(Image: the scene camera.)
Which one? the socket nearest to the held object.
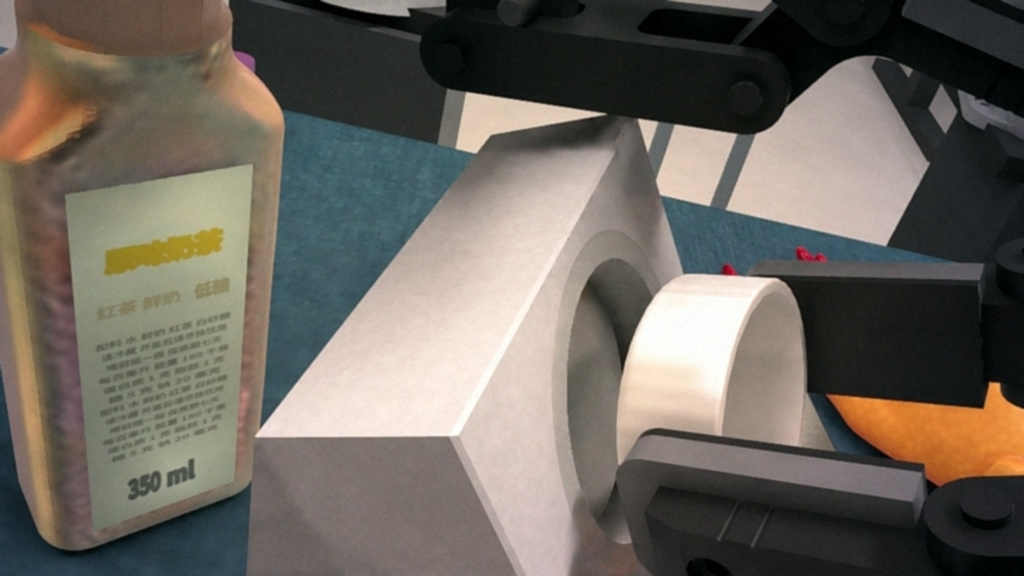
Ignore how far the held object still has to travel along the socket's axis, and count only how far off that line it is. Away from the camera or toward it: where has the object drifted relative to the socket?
Away from it
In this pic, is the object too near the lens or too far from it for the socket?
Too far
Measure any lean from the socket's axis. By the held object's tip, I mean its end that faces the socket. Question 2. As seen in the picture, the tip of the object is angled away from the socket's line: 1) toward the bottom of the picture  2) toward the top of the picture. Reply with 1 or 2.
2
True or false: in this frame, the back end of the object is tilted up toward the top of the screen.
False
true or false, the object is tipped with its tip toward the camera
false
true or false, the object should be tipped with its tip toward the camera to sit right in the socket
true
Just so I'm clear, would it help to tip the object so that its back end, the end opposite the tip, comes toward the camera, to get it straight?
No
